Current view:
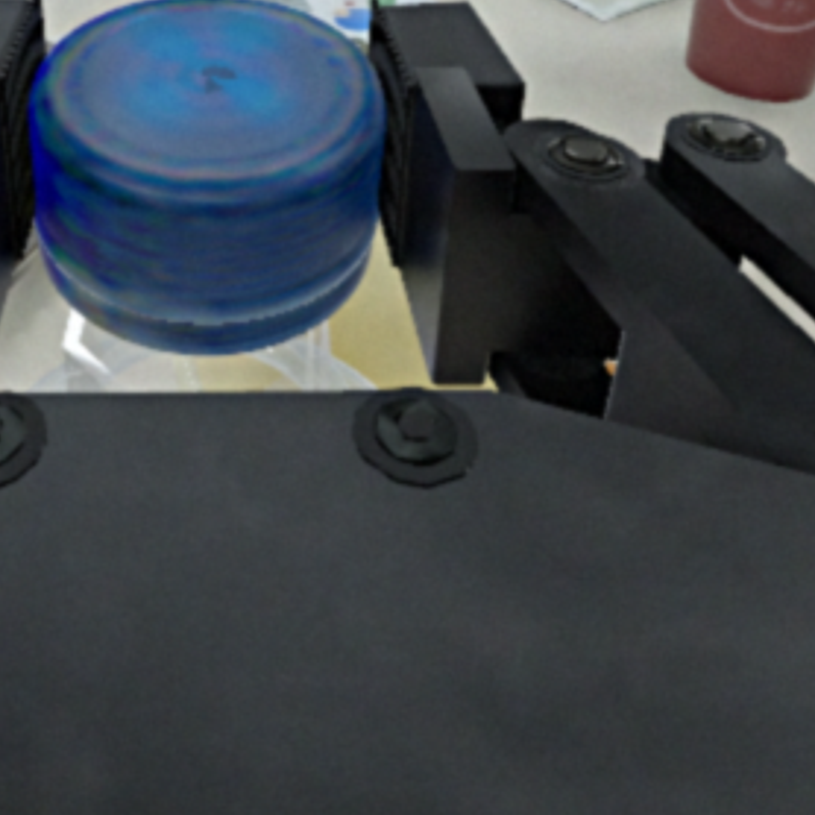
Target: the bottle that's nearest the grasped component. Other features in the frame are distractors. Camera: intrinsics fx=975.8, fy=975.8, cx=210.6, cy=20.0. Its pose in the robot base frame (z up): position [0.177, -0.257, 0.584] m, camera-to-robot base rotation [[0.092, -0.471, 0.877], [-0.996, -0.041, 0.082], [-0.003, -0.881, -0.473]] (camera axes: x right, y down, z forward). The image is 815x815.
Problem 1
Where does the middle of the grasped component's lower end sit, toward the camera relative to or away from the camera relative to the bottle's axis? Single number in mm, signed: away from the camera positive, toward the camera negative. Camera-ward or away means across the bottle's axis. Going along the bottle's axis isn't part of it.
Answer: 3.6

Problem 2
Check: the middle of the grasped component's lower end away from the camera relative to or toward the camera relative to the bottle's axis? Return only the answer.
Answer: away

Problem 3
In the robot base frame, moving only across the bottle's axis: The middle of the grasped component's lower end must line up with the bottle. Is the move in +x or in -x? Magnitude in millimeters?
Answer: -x, 3.7 mm

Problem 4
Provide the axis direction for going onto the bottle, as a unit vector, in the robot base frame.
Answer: [0.00, 0.00, -1.00]

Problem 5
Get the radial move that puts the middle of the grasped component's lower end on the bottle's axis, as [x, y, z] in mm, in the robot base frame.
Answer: [-3.7, 0.2, 0.0]

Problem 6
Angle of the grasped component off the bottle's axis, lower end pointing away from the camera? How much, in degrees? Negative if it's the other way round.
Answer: 4
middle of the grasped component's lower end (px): (205, 223)
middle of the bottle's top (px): (199, 310)
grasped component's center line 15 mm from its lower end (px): (207, 96)
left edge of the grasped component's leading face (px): (39, 223)
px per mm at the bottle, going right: 10.5
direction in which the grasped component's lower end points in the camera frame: [-0.02, 0.85, 0.53]
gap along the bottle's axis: 7.5 mm
